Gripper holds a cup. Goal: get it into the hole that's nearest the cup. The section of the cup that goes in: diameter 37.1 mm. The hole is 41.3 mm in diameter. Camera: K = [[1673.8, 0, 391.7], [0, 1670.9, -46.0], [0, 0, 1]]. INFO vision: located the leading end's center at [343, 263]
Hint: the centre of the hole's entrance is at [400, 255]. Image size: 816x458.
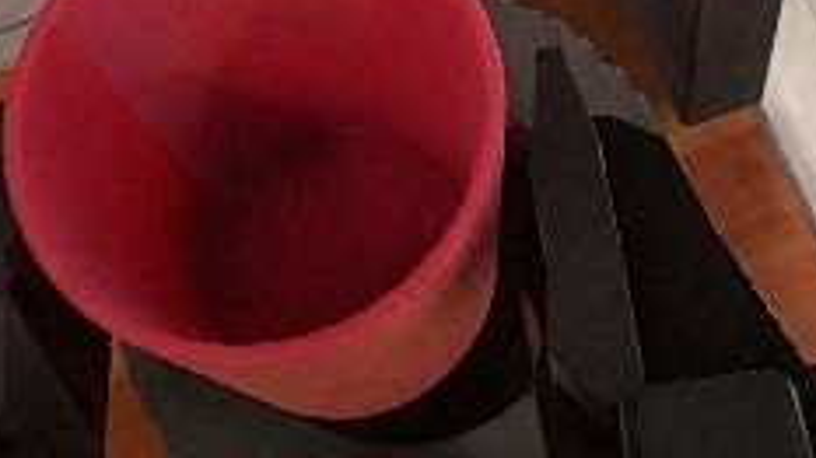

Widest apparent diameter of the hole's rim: 367 px
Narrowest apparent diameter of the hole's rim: 359 px
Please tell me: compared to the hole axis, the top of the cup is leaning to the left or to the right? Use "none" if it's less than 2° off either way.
none
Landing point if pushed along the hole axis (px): [349, 270]
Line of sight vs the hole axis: 12°
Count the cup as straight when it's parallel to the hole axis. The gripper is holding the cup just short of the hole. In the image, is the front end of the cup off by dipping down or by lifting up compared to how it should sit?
down
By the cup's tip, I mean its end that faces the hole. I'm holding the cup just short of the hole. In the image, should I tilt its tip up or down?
Up
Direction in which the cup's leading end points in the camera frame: [0.11, 0.40, 0.91]
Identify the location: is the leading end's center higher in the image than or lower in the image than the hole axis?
Lower
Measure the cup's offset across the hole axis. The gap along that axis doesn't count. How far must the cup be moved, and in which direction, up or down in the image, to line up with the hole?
1.5 mm up
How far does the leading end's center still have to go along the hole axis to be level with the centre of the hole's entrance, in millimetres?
Can't tell exactly when looking along the axis: probably 0 to 20 mm. A look from the side would settle it.
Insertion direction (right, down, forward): [0.10, 0.35, 0.93]
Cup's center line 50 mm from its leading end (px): [260, 125]
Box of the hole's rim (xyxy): [221, 80, 584, 445]
